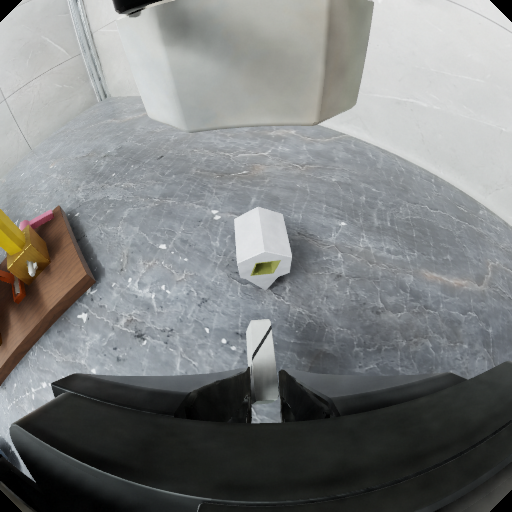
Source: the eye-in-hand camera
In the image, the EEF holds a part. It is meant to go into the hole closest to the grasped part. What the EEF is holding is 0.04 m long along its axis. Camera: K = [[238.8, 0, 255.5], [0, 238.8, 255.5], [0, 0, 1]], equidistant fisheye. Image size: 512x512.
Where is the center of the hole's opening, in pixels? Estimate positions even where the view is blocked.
(265, 268)
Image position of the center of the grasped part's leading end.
(257, 323)
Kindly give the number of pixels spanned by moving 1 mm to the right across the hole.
1.7
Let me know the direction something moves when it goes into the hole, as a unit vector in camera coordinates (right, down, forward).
[-0.10, -0.83, 0.54]
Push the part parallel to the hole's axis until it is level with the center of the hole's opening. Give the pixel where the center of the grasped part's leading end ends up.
(251, 267)
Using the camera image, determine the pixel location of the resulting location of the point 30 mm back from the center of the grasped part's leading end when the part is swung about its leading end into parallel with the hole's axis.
(264, 383)
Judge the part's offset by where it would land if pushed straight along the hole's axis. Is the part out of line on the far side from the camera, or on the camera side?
On the camera side, 3.0 mm.
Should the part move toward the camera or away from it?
away
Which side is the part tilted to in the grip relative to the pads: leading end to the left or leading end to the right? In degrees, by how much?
Left, 4°
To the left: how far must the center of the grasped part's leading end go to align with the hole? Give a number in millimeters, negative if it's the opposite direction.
-7.4
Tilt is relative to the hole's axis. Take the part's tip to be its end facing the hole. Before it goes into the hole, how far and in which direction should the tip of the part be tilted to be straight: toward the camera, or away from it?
13° toward the camera
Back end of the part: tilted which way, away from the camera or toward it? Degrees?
Toward the camera, 13°
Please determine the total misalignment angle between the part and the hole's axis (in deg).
13°
